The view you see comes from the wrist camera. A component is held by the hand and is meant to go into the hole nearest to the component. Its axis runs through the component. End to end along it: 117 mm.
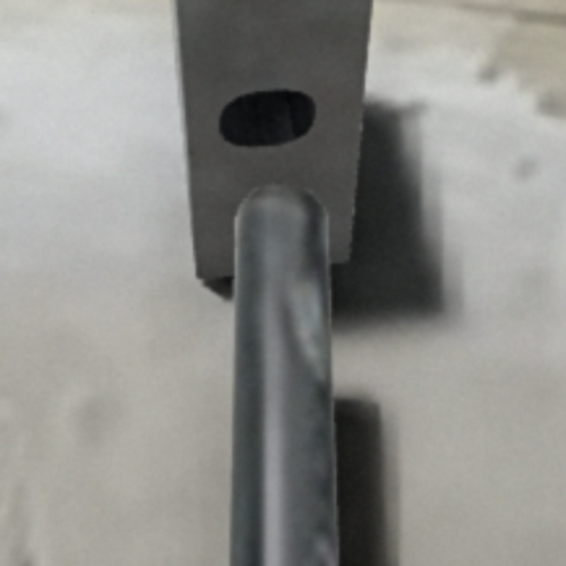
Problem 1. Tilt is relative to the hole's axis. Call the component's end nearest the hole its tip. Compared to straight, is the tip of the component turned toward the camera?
Yes
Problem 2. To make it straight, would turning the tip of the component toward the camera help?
No
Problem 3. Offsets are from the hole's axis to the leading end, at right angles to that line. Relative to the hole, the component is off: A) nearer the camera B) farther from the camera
A
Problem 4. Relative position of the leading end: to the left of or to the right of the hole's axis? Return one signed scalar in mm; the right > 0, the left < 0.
0
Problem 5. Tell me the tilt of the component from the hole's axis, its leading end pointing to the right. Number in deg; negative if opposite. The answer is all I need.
9
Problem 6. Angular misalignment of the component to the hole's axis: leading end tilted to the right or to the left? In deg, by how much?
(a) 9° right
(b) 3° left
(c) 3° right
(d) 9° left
a
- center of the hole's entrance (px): (267, 119)
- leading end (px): (281, 196)
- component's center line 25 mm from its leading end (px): (282, 479)
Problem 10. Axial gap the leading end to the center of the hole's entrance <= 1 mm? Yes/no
no
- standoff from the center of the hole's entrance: 10 mm
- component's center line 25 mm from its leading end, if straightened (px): (325, 468)
